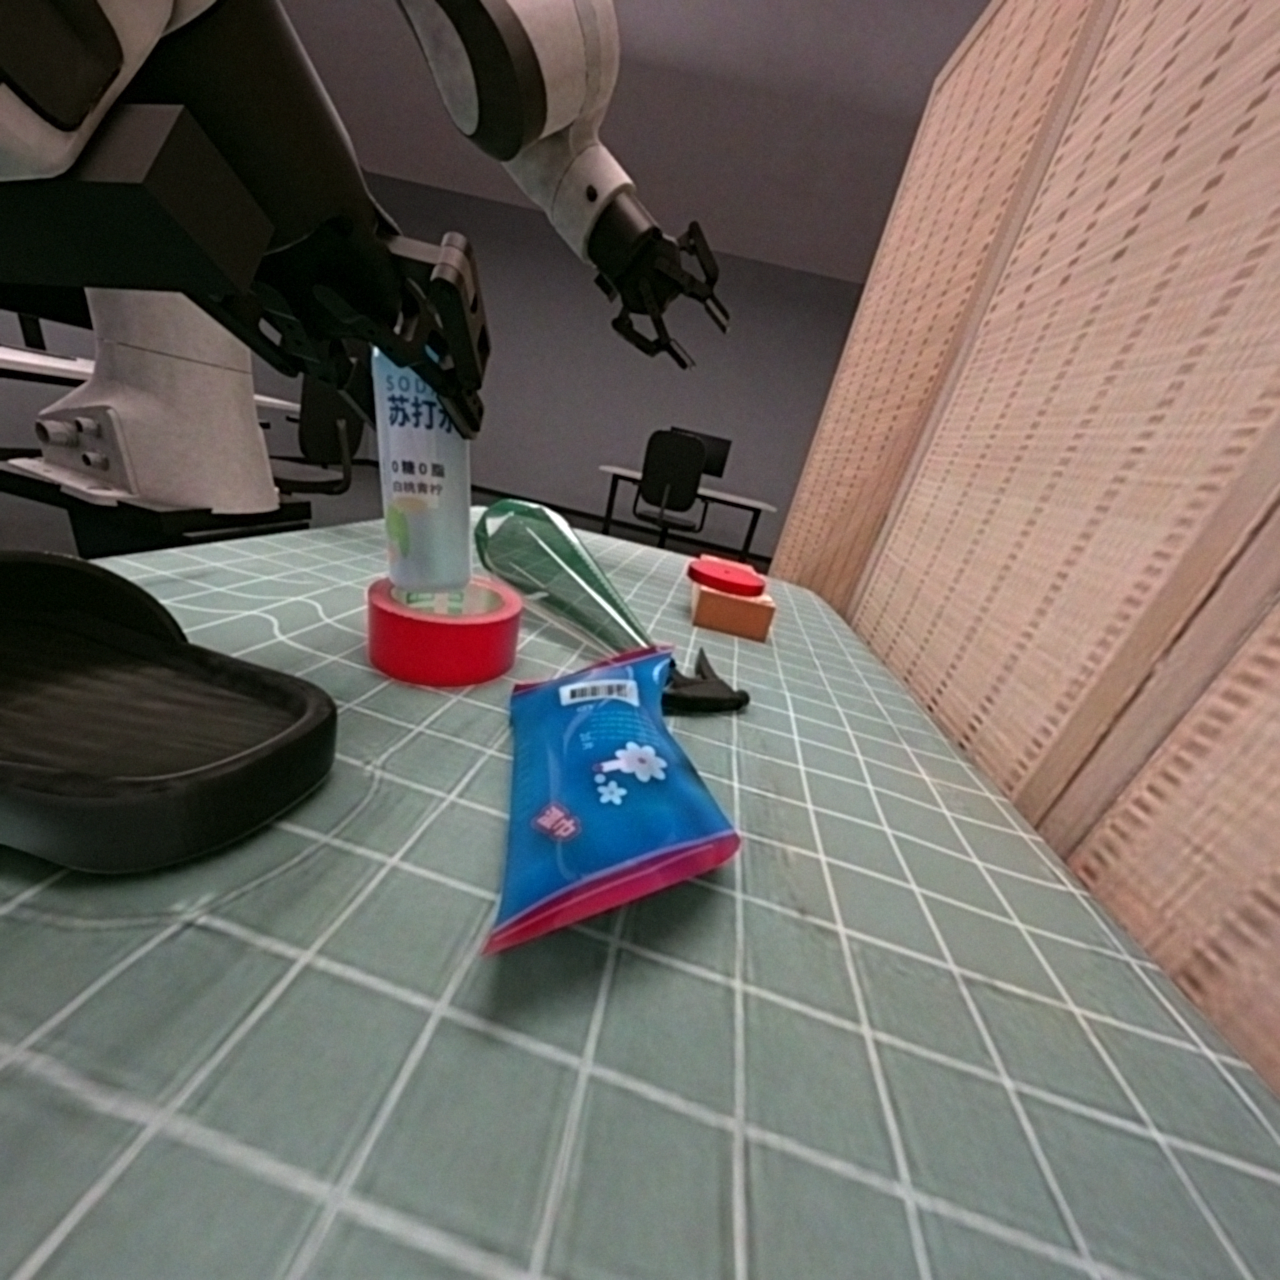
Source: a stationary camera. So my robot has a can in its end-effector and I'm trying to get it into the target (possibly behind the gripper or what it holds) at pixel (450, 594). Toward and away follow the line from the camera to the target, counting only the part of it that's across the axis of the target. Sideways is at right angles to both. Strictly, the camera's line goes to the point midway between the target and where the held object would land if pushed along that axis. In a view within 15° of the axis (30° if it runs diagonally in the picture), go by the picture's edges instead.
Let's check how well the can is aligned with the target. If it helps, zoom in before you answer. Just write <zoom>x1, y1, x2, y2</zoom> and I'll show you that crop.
<zoom>240, 370, 580, 710</zoom>
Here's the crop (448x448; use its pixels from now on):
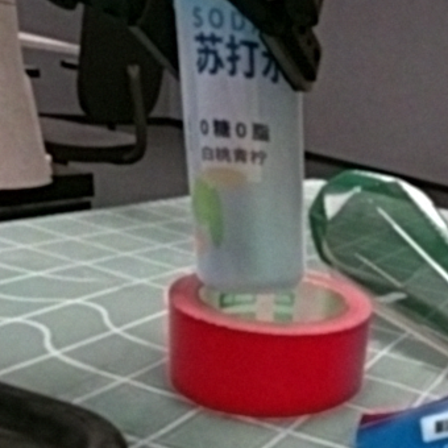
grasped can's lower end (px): (253, 287)
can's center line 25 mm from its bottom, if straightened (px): (256, 240)
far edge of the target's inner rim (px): (276, 275)
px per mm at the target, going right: 2.0
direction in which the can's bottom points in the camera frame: [-0.08, 0.96, 0.27]
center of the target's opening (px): (276, 296)
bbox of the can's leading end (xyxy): [206, 280, 298, 295]
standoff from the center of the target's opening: 6 mm
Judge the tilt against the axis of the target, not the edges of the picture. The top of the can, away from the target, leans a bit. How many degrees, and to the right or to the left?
5° to the left
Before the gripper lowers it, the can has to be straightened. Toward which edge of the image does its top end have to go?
Right
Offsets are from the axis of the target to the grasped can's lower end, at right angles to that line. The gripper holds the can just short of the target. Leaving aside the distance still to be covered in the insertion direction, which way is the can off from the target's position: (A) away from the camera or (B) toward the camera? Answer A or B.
B
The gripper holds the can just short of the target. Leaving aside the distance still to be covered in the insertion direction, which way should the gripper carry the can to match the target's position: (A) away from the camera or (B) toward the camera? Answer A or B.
A
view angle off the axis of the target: 70 deg
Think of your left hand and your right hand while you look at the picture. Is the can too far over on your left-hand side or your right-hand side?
It's too far over on the left-hand side.
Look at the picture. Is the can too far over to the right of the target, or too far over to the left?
left
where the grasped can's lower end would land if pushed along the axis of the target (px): (253, 298)
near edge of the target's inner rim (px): (276, 322)
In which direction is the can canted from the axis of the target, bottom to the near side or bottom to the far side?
near side
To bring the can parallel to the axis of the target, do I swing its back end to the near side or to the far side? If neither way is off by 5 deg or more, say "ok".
near side
